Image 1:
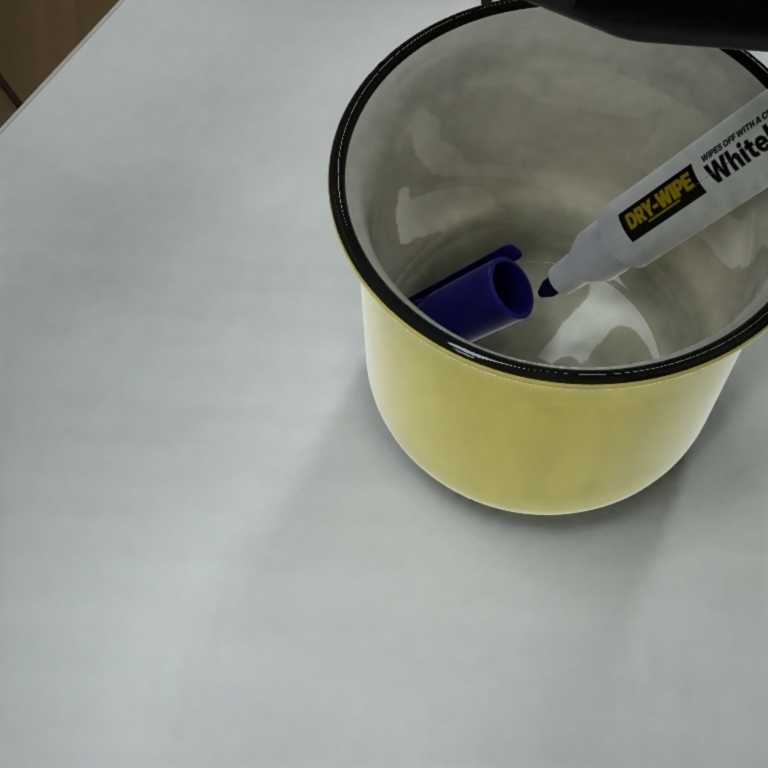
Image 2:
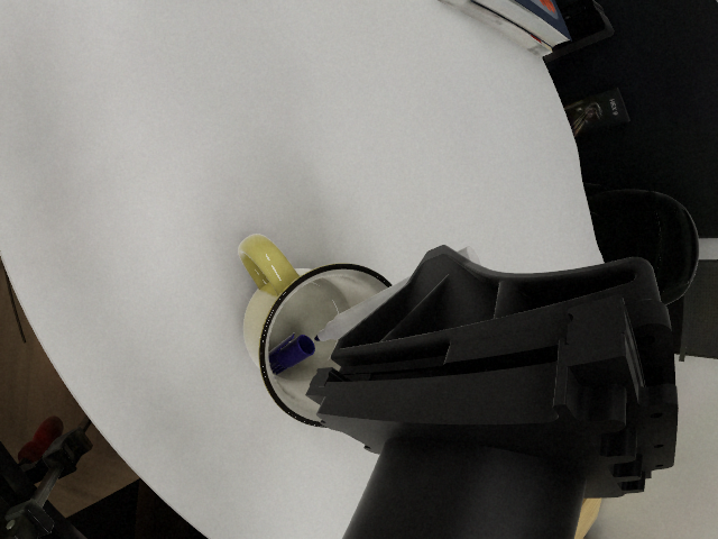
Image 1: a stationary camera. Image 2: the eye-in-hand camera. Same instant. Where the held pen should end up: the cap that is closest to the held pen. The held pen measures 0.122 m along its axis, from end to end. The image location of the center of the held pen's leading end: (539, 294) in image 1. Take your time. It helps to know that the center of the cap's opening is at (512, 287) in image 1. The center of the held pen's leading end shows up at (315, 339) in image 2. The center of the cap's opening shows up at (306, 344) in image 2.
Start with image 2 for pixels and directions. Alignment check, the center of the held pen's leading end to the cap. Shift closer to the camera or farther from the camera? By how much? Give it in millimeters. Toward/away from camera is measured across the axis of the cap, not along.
Closer, 4.4 mm
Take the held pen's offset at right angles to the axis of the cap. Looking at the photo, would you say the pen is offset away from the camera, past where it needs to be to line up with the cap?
Yes
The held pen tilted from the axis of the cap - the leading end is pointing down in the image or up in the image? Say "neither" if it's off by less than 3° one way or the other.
Up
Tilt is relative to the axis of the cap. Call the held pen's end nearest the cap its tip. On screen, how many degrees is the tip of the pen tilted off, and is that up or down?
5°, up
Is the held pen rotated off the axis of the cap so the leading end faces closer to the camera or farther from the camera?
Farther
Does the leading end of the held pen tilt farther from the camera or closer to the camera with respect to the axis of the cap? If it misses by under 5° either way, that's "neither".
Farther
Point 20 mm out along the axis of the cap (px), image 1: (579, 254)
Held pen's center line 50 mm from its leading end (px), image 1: (702, 182)
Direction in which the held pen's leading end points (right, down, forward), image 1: [-0.52, 0.37, 0.77]
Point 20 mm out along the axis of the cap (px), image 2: (325, 331)
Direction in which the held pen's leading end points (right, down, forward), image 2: [-0.69, 0.44, 0.58]
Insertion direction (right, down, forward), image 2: [-0.71, 0.55, 0.44]
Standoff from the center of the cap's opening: 5.4 mm
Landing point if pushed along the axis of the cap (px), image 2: (310, 342)
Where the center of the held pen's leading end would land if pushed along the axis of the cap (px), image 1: (522, 302)
